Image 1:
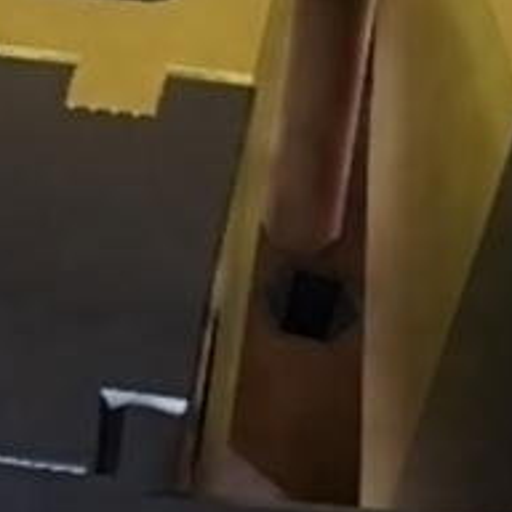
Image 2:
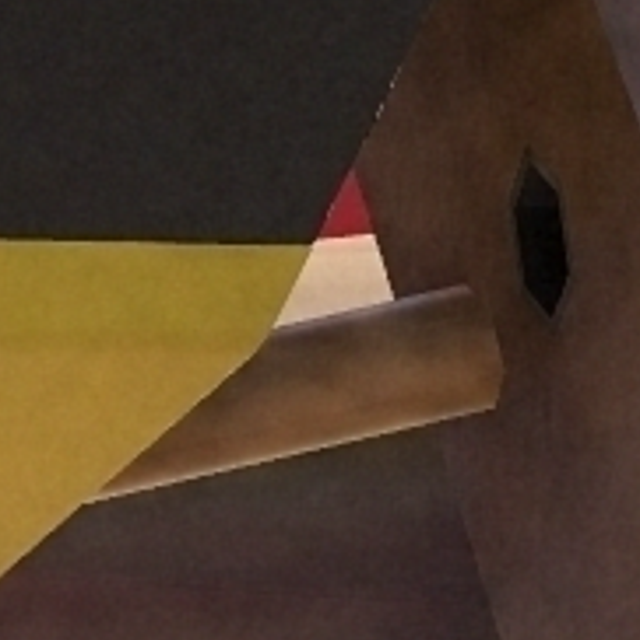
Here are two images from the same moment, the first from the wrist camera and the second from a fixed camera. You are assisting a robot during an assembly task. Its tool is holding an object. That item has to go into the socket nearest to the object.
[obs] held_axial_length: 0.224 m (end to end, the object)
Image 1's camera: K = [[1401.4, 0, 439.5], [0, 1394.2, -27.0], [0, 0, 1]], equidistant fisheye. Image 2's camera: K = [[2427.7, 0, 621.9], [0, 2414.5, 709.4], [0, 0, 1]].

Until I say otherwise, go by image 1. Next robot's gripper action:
Swing the object's rear end 4° right and 4° to the near side, pivoting on its leading end. Move the object 3.0 mm right and 5.2 mm to the near side. Then guide it straight in.
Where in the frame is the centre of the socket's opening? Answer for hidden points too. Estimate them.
(312, 305)
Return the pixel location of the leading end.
(299, 227)
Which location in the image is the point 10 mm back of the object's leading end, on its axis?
(310, 149)
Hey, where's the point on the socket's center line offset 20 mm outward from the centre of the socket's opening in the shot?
(349, 163)
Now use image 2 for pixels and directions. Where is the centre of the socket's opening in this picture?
(540, 240)
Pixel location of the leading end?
(479, 346)
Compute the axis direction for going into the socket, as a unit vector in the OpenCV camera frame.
[0.93, -0.17, 0.34]
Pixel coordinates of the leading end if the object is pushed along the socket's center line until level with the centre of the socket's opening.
(554, 337)
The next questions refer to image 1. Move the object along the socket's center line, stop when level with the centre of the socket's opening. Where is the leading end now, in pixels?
(291, 260)
